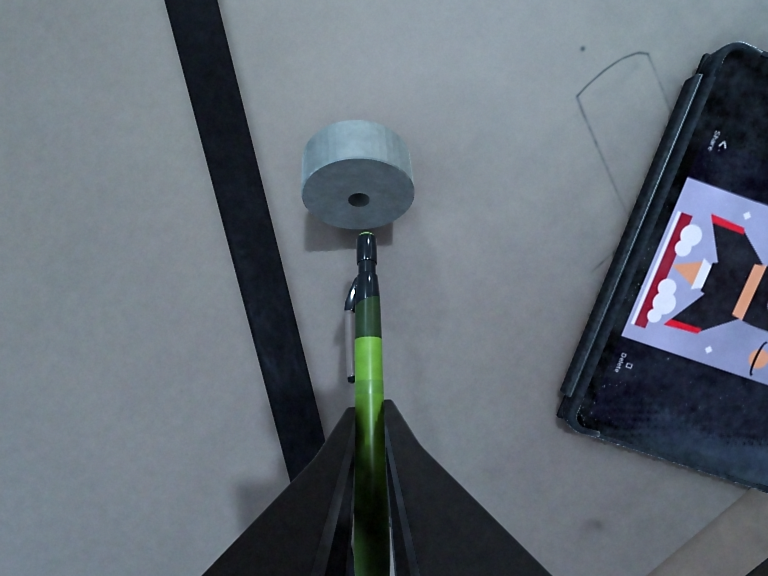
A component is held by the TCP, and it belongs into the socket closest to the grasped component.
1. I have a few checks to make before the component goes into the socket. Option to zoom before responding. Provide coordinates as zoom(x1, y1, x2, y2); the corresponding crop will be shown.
zoom(260, 140, 420, 300)
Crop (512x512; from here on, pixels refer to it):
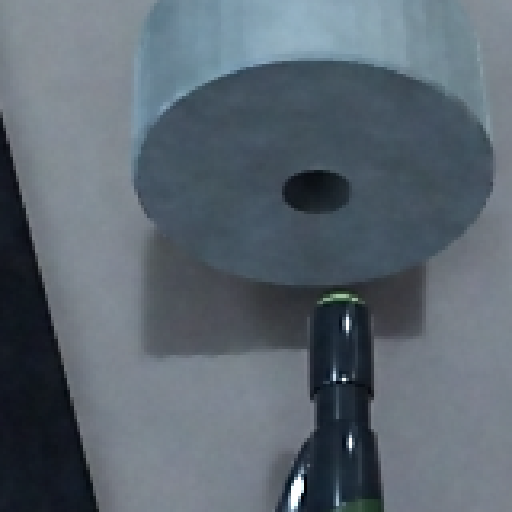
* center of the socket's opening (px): [317, 192]
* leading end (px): [340, 306]
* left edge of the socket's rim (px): [281, 193]
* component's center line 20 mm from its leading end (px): [342, 421]
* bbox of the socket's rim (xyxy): [281, 169, 352, 214]
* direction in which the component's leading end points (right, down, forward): [-0.04, -0.91, 0.41]
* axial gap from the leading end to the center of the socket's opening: 19 mm
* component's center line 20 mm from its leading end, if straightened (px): [347, 426]
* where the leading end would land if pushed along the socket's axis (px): [334, 200]
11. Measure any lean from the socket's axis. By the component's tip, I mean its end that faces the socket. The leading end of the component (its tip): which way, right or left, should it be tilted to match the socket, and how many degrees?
Left, 1.9°
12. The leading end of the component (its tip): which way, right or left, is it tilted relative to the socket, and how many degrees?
Right, 1.9°
